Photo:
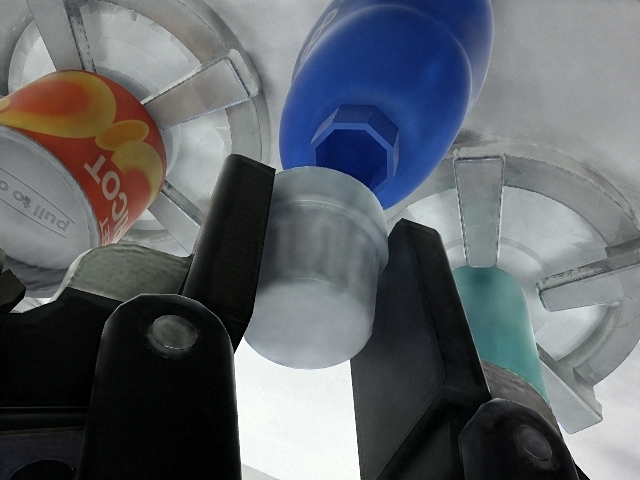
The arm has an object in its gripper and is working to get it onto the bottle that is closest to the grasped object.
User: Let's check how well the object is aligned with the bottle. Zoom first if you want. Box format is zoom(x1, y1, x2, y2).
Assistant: zoom(110, 30, 500, 420)
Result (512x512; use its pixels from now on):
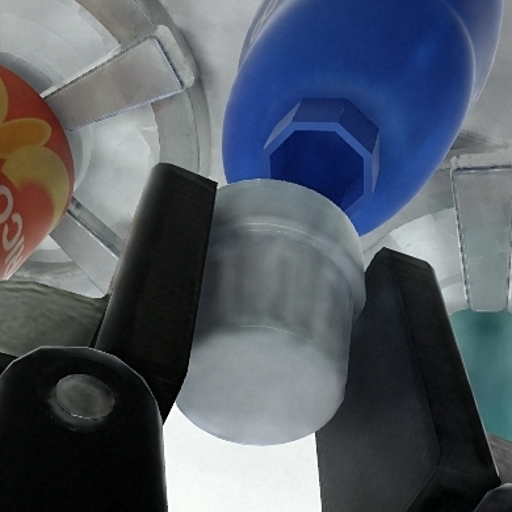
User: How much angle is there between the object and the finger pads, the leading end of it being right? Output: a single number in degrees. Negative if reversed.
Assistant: 1
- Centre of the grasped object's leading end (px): x=266, y=259
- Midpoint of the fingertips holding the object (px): x=266, y=276
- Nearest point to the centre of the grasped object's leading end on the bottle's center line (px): x=270, y=287
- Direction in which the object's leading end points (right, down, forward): [0.04, -0.61, 0.79]
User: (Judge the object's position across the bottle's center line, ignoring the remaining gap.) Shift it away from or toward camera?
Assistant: Away
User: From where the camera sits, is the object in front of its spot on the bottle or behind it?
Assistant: in front
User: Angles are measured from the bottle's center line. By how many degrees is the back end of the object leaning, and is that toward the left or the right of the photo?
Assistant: 11°, toward the right.
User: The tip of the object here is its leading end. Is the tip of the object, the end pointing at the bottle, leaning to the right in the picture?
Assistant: No
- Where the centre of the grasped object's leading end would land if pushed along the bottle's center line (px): x=313, y=150
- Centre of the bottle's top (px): x=316, y=174
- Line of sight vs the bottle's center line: 26 degrees
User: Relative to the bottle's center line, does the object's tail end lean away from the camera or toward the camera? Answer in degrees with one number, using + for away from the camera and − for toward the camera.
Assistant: 3
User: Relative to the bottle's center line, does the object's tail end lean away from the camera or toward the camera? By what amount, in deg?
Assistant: 3 degrees away
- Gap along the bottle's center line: 35.7 mm
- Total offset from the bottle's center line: 4.1 mm
